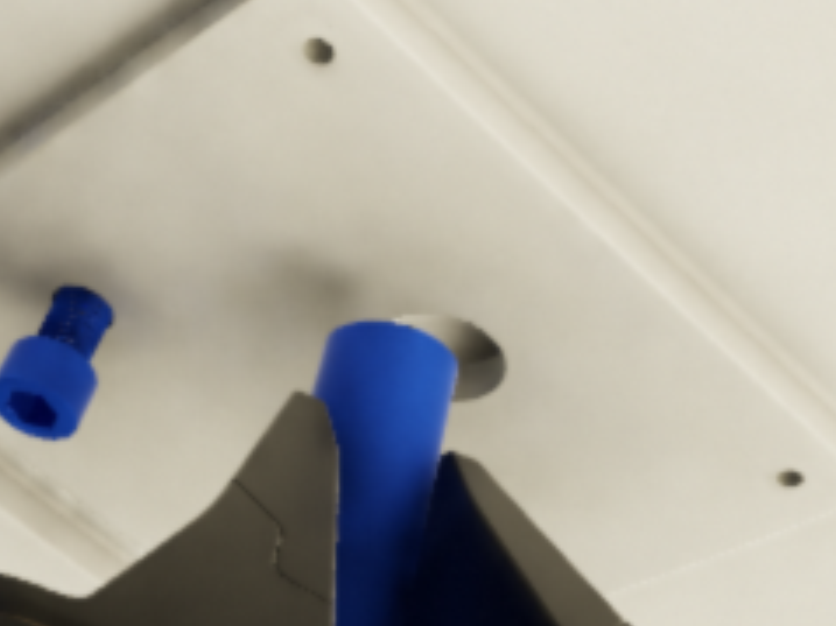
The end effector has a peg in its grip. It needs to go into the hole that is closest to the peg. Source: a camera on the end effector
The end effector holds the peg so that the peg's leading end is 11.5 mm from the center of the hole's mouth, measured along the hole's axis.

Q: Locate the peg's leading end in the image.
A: x=391, y=355

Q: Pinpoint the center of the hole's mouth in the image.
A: x=439, y=359

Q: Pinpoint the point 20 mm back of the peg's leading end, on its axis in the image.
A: x=356, y=499

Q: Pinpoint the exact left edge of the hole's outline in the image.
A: x=374, y=342

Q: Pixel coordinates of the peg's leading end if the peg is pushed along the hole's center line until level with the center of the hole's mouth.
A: x=411, y=288

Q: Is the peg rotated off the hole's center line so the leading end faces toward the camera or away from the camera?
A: Toward

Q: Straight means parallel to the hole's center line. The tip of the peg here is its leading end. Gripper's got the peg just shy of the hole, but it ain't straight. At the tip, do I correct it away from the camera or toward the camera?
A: Away

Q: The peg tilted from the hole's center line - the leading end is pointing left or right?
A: Left

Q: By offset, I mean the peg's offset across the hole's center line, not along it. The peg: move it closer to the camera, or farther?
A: Farther

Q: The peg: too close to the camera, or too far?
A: Too close

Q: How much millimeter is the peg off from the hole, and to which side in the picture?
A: 5.9 mm to the left

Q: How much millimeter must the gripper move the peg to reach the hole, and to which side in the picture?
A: 5.9 mm to the right
